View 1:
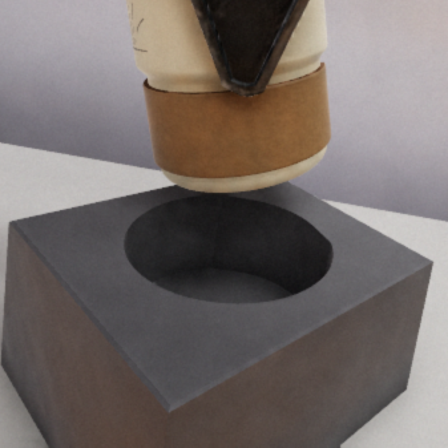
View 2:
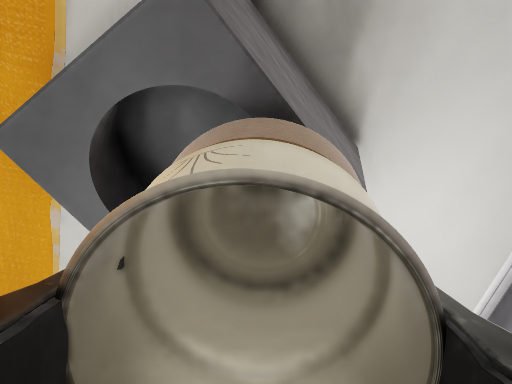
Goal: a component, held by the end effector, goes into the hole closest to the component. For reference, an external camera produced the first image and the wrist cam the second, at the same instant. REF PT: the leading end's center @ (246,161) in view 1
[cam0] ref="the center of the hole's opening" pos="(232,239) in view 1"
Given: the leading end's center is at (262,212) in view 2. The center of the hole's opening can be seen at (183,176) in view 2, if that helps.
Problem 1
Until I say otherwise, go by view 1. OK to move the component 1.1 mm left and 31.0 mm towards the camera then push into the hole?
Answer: No. Tilt the component's back end 13° right, pivoting on its leading end. Then make that move, and slide it straight in.
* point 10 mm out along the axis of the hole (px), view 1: (236,213)
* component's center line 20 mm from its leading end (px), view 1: (241,114)
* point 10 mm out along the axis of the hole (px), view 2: (178,189)
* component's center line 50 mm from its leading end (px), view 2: (254,280)
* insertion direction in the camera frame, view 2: [0.07, -0.52, 0.85]
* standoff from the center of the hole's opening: 17.2 mm
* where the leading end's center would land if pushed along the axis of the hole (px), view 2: (264,186)
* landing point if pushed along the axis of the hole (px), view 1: (241,201)

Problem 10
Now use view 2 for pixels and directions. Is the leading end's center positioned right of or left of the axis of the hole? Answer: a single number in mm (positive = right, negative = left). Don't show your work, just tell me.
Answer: 30.7

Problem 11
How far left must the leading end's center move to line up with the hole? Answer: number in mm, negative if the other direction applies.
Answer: 30.7
